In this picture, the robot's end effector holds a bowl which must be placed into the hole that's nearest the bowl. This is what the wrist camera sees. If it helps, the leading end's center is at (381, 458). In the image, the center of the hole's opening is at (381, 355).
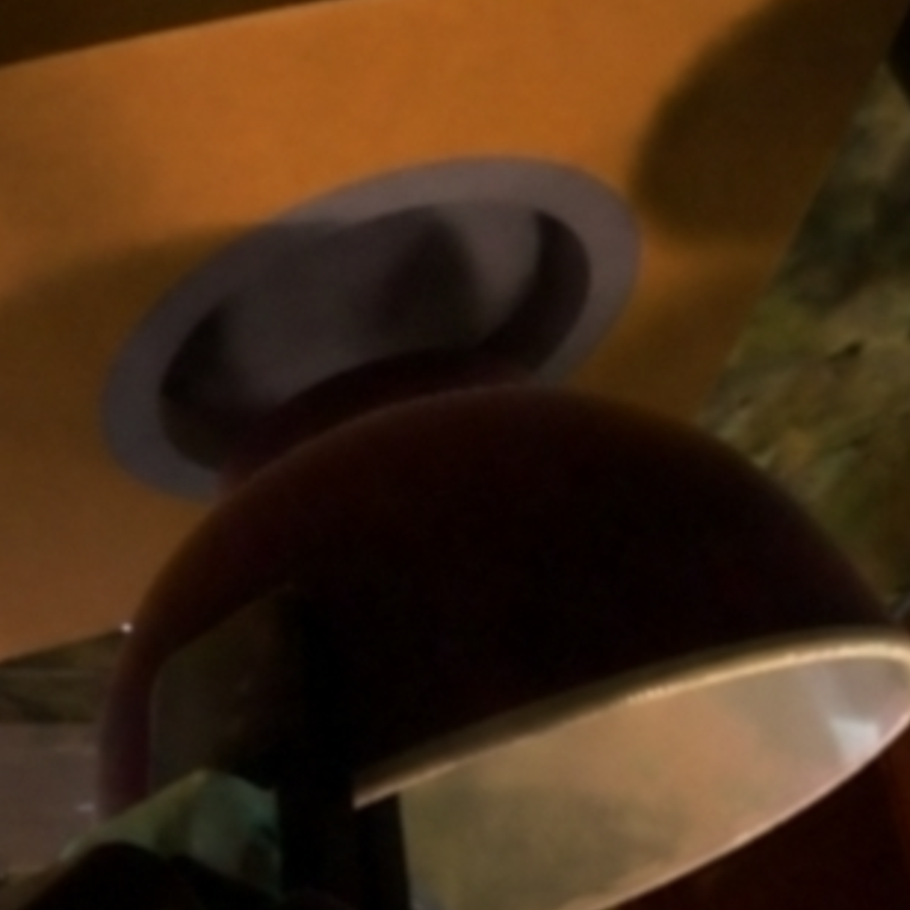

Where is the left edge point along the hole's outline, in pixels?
(169, 443)
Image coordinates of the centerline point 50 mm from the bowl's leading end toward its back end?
(494, 763)
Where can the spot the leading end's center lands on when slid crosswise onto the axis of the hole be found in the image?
(413, 432)
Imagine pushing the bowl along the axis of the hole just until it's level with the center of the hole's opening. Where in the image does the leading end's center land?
(350, 381)
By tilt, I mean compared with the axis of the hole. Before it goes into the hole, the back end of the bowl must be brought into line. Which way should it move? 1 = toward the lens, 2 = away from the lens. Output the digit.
2
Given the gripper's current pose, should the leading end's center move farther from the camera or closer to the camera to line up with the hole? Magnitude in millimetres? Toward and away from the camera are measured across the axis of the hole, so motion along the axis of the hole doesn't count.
Closer, 3.9 mm
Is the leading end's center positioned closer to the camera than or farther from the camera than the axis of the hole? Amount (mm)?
Farther, 3.9 mm
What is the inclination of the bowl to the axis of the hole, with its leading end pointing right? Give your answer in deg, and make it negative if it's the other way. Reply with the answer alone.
+1
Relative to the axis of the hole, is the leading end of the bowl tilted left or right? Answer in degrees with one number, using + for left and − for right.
-1
